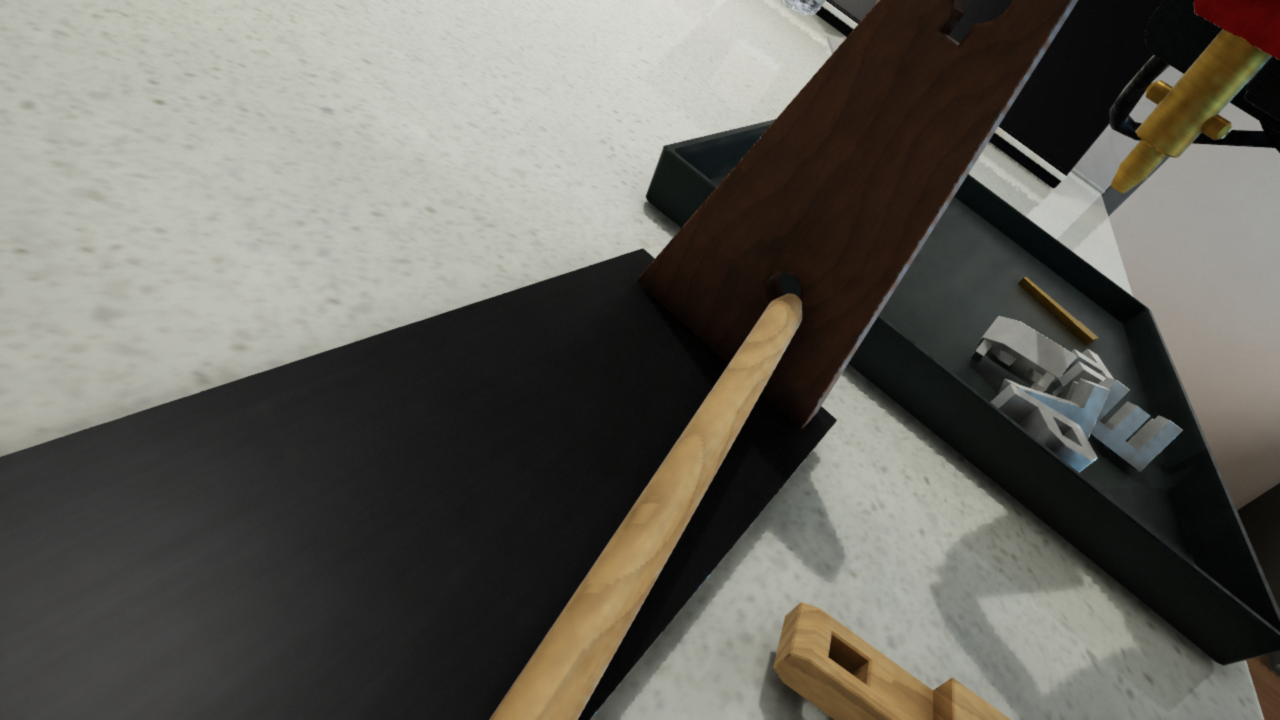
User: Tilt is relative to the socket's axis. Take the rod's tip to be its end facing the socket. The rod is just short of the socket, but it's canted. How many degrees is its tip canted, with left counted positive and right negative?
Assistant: +6°

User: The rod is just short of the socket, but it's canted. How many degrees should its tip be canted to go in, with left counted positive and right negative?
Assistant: -6°

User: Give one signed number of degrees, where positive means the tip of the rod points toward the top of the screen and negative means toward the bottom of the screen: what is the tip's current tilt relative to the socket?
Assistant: 10

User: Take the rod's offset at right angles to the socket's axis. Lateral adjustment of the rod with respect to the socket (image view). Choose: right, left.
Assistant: Left

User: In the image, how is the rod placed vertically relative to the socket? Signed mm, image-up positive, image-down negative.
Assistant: -1.5 mm

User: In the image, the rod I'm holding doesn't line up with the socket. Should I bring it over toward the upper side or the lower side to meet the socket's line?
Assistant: upper
